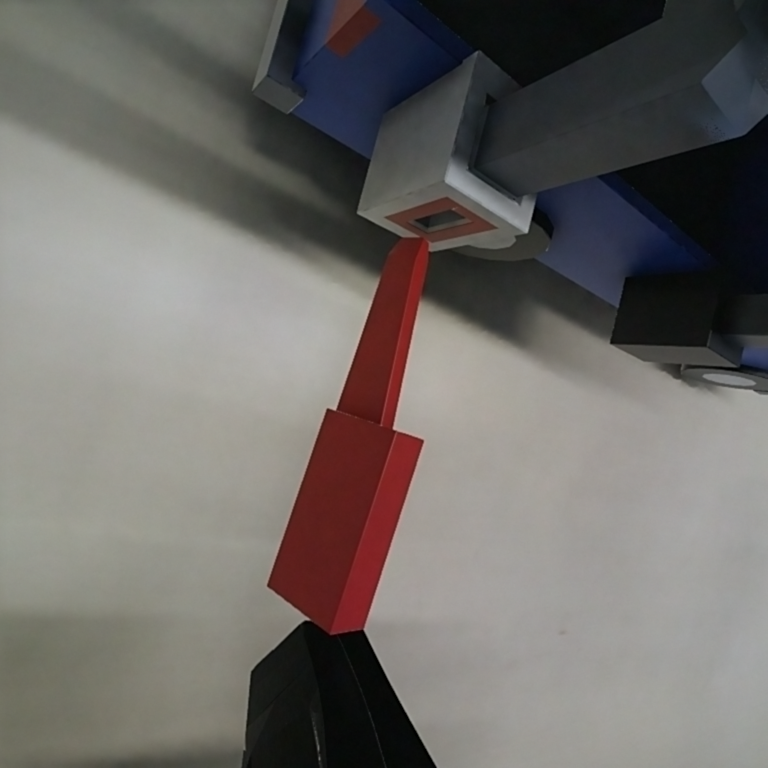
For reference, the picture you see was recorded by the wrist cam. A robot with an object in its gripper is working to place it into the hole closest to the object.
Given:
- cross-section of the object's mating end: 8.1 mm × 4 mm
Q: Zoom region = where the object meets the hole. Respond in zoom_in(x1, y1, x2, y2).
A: zoom_in(270, 120, 570, 420)
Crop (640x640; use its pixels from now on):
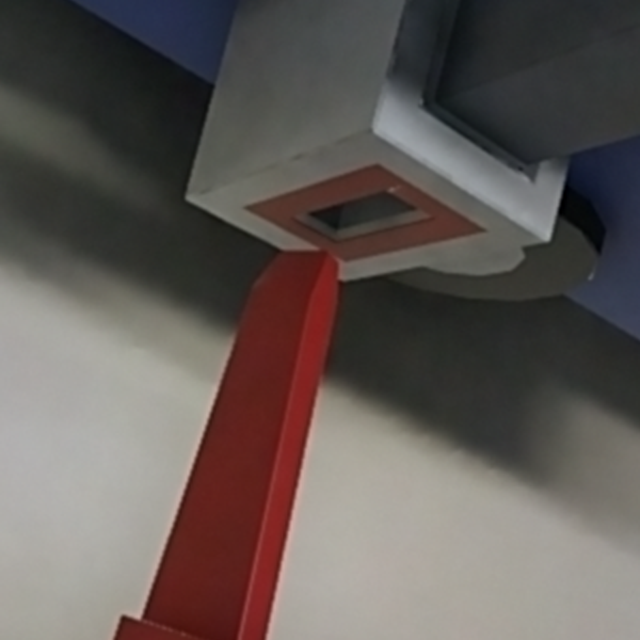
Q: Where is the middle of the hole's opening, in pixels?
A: [360, 217]
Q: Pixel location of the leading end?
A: [309, 254]
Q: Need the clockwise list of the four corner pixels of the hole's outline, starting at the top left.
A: [298, 217], [387, 193], [426, 217], [336, 237]
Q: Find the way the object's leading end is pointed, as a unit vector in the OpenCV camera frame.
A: [0.31, -0.95, 0.08]
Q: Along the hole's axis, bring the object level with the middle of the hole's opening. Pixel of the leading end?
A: [325, 196]
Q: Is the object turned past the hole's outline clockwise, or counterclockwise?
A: clockwise
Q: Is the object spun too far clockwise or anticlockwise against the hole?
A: clockwise
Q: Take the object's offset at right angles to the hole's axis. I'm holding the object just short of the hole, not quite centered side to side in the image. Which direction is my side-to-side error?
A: Leftward.
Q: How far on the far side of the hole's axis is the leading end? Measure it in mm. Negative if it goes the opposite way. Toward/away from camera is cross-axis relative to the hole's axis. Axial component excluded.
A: -3
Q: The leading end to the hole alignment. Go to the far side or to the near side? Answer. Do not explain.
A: far side
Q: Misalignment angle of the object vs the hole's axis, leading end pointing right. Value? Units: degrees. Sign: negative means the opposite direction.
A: 2.9
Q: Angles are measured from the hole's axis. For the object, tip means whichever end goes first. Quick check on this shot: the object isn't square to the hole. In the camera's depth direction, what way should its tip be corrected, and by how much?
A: Toward the camera, 1.8°
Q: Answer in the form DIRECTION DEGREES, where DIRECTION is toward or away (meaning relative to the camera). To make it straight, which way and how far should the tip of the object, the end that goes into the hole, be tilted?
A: toward 1.8
